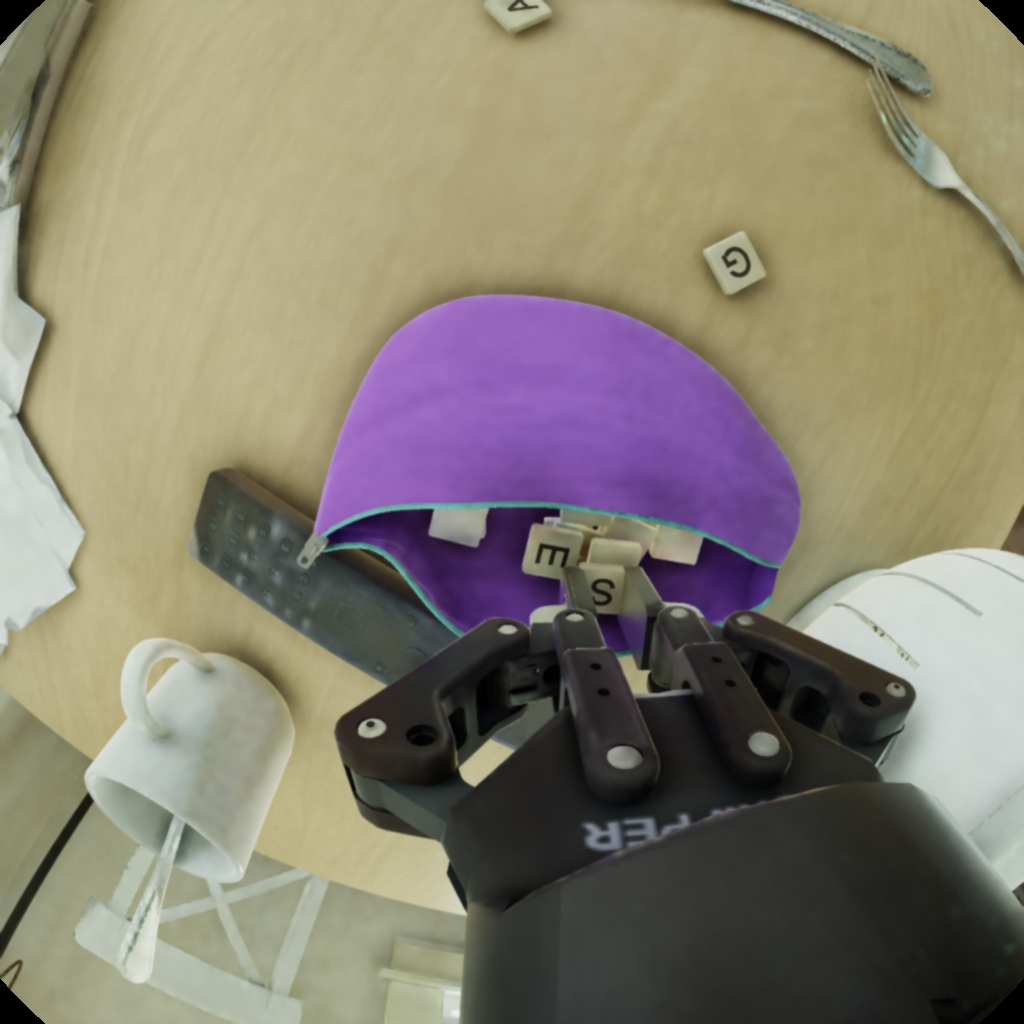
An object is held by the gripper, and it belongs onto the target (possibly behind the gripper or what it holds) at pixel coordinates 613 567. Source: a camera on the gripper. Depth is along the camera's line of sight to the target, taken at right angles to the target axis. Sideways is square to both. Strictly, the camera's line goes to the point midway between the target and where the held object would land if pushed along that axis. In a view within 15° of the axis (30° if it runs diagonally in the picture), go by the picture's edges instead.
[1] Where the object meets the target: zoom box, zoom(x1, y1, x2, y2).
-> zoom(520, 500, 660, 640)
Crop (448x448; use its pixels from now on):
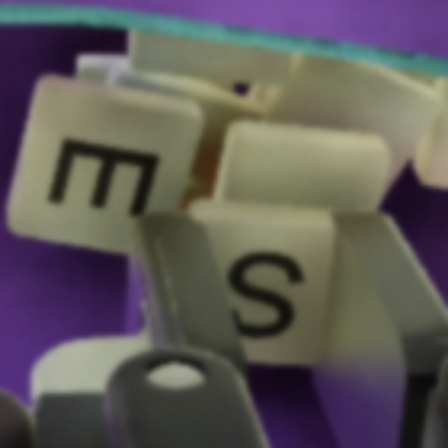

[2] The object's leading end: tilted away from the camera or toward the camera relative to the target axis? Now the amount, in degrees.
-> 0 deg

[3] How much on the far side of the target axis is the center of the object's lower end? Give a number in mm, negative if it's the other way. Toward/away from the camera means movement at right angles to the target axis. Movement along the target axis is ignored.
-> 4

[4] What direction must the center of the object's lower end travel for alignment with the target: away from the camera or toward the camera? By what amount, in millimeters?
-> Toward, 4 mm

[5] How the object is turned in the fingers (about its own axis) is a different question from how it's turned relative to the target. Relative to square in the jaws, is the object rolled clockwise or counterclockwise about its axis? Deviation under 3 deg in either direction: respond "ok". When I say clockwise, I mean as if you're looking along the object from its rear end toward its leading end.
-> Clockwise

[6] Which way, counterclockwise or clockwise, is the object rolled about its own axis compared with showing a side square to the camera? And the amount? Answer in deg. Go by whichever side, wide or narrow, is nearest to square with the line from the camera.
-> Clockwise, 24 deg

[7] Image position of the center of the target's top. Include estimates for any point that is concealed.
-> [298, 217]

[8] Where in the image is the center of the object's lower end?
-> [256, 274]

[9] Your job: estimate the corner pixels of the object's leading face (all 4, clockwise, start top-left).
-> [188, 195], [351, 208], [318, 347], [162, 337]

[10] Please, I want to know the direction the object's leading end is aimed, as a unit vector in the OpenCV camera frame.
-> [0.01, -0.38, 0.92]

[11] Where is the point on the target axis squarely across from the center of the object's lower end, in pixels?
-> [302, 227]

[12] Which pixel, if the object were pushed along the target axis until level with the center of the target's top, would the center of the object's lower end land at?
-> [253, 264]
